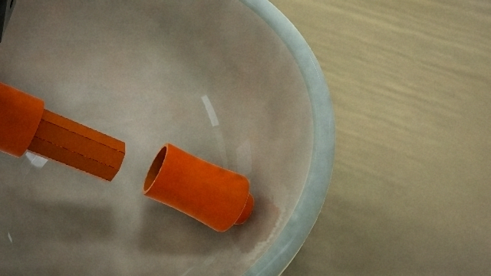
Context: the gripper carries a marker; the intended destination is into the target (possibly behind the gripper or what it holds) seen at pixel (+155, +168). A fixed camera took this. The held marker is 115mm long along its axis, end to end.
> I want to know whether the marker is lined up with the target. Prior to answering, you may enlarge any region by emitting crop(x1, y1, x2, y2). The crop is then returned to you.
crop(0, 26, 250, 276)
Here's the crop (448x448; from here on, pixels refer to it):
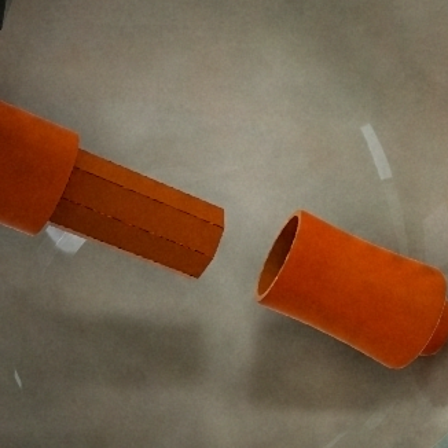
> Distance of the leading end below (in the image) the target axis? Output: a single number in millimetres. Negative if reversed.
+3.3
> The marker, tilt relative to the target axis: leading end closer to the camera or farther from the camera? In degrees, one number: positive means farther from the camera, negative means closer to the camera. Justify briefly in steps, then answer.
If it were straight, the marker would be seen about 82° from end-on
It's seen about 72° from end-on
Its rear end leans 82 - 72 = 10° closer to the camera, so its leading end points farther from the camera
Answer: +10
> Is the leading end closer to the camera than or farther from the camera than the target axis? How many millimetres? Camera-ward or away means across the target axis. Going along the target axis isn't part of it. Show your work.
Leading end at [206, 243], target at [277, 255]
Gap along the axis ≈ 11.2 mm
Pushed straight in, it lands at [265, 270]
Its miss has a component of 4.6 px farther from the camera
Scale that way ≈ 1.13 px/mm
Offset = 4.6 / 1.13 = 4.1 mm
Answer: 4.1 mm farther
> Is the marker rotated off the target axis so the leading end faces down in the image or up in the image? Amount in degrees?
3 degrees up
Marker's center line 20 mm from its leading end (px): [95, 199]
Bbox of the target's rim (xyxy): [257, 215, 298, 295]
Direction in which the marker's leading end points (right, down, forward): [0.80, 0.37, 0.46]
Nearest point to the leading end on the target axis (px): [217, 227]
